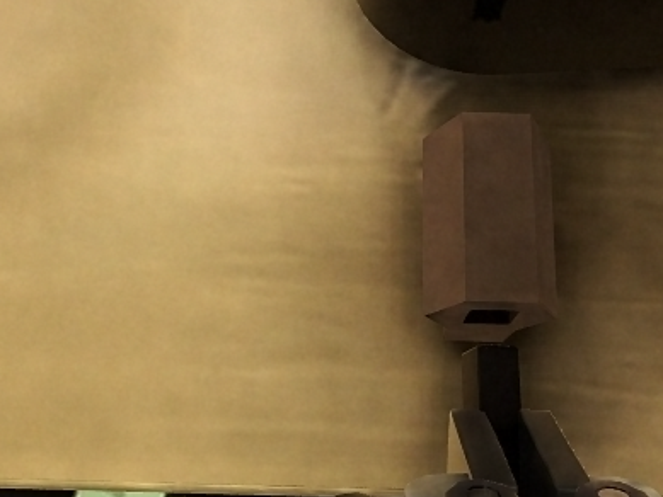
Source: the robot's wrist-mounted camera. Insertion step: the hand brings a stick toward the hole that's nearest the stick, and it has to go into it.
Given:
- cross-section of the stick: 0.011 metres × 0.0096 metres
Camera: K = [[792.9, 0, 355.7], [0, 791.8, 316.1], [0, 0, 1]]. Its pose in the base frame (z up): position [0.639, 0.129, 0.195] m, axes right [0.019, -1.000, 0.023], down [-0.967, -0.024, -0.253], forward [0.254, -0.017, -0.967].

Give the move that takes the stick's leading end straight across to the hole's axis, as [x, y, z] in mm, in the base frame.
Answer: [0.0, -0.5, 0.0]

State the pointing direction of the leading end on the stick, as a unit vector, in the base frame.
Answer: [1.00, 0.02, 0.01]

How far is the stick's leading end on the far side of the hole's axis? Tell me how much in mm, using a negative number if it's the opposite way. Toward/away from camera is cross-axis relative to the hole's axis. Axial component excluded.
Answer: -0.1

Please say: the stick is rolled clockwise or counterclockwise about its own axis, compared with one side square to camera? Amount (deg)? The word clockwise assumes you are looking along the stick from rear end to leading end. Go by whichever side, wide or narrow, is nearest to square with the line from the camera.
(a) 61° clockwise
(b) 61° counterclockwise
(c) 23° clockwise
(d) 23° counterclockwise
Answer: c

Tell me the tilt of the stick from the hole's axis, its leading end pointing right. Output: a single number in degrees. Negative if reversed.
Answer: -1

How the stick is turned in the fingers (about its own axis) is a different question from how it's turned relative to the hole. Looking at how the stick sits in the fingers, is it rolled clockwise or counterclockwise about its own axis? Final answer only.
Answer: Clockwise

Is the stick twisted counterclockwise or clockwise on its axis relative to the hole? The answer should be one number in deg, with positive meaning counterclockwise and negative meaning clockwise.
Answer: -13

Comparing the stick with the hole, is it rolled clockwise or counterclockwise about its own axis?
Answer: Clockwise

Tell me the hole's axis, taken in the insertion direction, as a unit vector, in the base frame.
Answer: [1.00, 0.00, 0.00]

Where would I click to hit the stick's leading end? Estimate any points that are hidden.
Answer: (488, 349)

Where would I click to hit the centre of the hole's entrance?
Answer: (490, 317)

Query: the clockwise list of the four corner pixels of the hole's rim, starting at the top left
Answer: (470, 309), (520, 310), (509, 324), (462, 323)

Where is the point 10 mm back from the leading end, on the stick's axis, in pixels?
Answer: (490, 394)

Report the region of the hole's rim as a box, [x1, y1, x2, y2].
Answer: [462, 309, 520, 324]

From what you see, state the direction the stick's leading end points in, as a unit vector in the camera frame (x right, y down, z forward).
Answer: [0.00, -0.97, 0.25]

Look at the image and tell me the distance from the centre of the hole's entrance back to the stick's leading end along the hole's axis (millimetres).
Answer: 7.3

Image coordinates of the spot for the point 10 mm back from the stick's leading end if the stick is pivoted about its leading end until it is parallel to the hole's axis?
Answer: (489, 394)

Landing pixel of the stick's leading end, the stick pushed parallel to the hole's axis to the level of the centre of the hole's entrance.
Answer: (488, 317)

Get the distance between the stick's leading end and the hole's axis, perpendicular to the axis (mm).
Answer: 0.5
